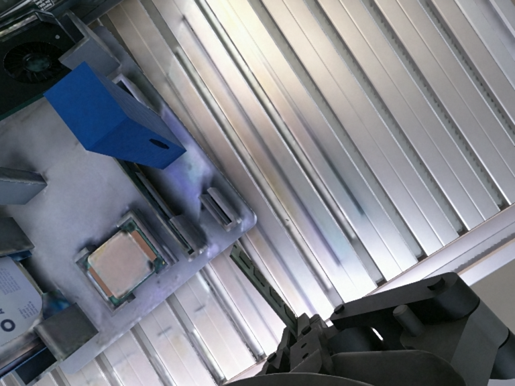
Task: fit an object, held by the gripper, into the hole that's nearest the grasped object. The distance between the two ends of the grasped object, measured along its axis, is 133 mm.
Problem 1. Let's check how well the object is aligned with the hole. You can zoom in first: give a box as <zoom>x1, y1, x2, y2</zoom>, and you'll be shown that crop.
<zoom>80, 60, 380, 360</zoom>
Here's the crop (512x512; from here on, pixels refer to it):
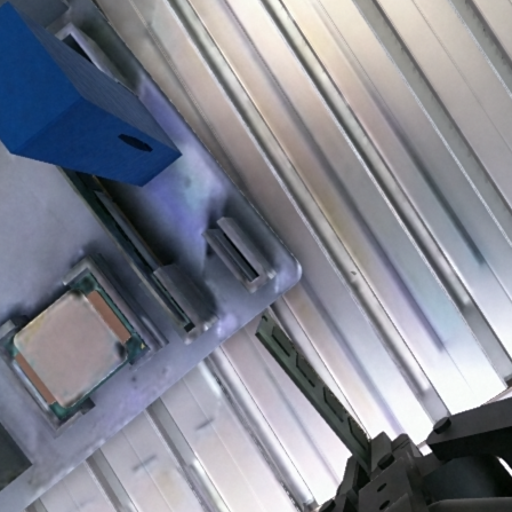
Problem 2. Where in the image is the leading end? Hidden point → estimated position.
(261, 321)
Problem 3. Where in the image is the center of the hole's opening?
(137, 143)
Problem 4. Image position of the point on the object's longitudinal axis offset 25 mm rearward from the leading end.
(307, 377)
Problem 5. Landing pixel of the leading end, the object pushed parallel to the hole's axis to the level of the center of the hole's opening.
(113, 131)
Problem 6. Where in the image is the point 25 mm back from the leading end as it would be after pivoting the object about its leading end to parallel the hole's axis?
(306, 379)
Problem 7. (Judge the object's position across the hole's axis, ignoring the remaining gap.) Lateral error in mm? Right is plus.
-3.9 mm
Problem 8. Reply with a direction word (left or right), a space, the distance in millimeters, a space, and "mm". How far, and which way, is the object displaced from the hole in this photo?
left 3.9 mm
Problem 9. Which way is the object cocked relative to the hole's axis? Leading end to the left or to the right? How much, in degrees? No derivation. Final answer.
1.2 degrees left
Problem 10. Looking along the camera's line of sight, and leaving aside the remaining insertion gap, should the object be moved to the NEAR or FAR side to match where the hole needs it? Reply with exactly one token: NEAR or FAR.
FAR
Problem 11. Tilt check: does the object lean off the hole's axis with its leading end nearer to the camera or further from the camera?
nearer
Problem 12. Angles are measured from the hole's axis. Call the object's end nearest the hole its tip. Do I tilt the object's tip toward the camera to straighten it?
No.
